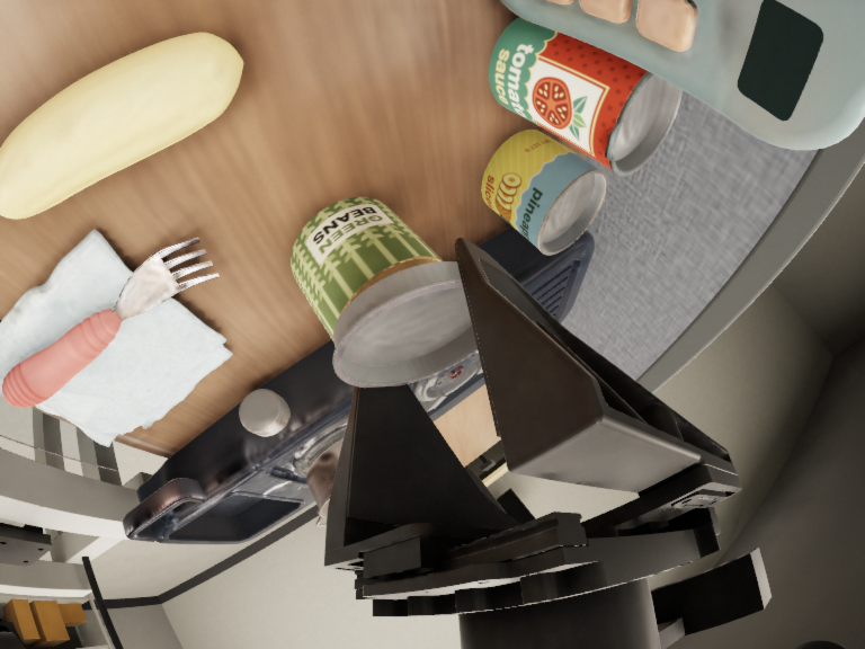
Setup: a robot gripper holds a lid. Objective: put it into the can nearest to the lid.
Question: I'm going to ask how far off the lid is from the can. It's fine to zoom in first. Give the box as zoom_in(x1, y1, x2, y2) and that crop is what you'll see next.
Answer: zoom_in(160, 50, 610, 500)
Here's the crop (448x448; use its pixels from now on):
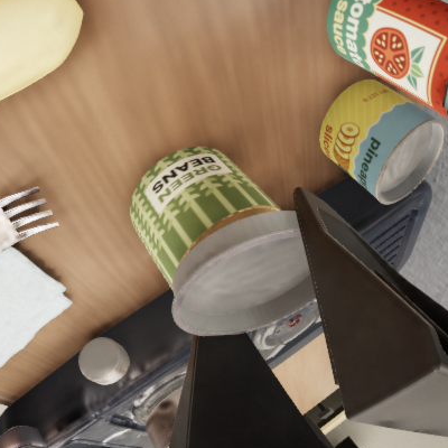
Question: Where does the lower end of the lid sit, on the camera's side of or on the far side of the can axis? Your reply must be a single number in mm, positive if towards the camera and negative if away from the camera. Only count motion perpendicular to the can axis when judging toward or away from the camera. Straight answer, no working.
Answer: 31.7
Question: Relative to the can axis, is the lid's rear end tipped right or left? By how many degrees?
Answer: Left, 14 degrees
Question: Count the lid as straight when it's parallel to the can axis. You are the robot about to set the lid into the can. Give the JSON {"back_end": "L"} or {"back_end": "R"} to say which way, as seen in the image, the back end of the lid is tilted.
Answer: {"back_end": "L"}
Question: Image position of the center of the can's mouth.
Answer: [234, 260]
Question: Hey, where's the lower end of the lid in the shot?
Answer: [252, 267]
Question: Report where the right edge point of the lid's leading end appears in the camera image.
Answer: [326, 230]
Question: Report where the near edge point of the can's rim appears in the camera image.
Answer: [209, 229]
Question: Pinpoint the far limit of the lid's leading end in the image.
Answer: [273, 295]
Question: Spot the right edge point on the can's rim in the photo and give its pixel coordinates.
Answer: [285, 219]
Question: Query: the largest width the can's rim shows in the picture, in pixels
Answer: 131 px
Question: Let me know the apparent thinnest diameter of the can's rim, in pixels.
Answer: 69 px
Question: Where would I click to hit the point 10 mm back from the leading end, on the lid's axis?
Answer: [262, 290]
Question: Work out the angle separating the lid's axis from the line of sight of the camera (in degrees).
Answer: 60 degrees
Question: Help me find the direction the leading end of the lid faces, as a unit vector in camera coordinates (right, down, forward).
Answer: [-0.36, -0.81, 0.46]
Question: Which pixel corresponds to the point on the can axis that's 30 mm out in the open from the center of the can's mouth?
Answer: [272, 307]
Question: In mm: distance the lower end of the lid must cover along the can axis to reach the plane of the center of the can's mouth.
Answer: 26.1 mm
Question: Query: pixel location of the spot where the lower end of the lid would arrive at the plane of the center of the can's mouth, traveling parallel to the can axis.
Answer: [215, 221]
